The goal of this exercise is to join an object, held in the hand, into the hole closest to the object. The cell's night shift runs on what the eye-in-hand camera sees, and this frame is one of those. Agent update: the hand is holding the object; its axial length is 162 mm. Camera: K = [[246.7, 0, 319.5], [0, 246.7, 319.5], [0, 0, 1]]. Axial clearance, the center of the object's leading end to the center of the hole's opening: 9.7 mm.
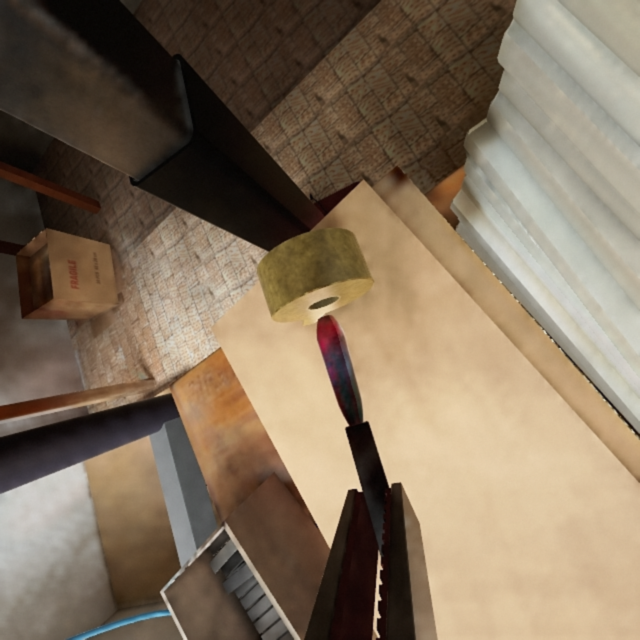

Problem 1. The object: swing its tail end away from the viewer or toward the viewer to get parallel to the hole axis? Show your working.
If it were straight, the object would be seen about 80° from end-on
It's seen about 71° from end-on
Its tail end leans 80 - 71 = 9° toward the viewer, so its leading end points away from the viewer
So: away
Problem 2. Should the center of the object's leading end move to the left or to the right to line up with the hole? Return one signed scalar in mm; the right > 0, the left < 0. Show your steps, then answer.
Leading end at (325, 318), hole at (323, 303)
Gap along the axis ≈ 9.7 mm
Pushed straight in, it lands at (319, 303)
Its miss has a component of 3.7 px to the left
Scale that way ≈ 1.63 px/mm
Offset = 3.7 / 1.63 = 2.3 mm
So: 2.3
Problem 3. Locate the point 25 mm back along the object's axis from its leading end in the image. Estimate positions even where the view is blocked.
(337, 358)
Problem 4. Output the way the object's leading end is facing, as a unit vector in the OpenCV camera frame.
[-0.26, -0.91, 0.33]
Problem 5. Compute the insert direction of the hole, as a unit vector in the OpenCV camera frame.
[-0.33, -0.93, 0.17]
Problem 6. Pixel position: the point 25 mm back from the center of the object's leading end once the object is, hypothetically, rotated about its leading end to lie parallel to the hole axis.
(339, 358)
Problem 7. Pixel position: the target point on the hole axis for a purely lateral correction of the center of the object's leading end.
(329, 317)
